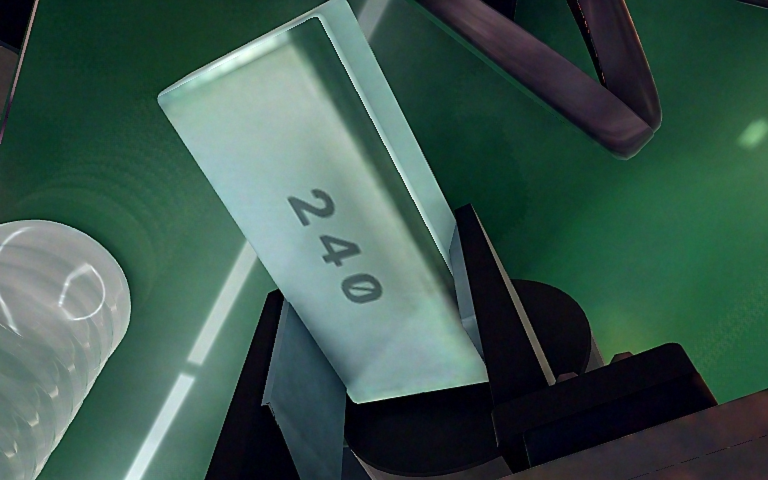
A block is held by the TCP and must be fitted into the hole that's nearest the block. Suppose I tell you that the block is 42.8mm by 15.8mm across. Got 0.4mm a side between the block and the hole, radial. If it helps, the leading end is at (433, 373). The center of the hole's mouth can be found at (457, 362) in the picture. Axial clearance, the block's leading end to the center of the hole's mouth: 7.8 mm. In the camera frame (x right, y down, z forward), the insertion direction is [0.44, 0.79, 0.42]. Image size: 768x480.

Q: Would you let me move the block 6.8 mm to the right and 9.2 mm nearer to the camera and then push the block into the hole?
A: No. That move goes the wrong way. Tilt the block's back end 2.4 degrees nearer to the camera, pivoting on its leading end. Turn it 15.7 degrees anticlockwise, as seen from its back end. Shift the block 6.8 mm to the right and 9.2 mm further from the camera. Then push it straight in.
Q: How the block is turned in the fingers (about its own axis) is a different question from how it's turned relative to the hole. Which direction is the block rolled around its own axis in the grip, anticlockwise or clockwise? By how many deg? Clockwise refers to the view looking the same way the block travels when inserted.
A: clockwise, 15.4 degrees
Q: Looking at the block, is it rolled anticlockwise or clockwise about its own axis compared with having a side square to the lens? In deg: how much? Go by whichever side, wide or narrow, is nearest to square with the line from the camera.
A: clockwise, 32.0 degrees
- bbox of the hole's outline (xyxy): [384, 316, 539, 410]
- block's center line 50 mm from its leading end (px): (339, 209)
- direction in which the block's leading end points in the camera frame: [0.45, 0.81, 0.38]
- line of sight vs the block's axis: 55.6 degrees
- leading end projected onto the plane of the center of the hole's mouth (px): (445, 394)
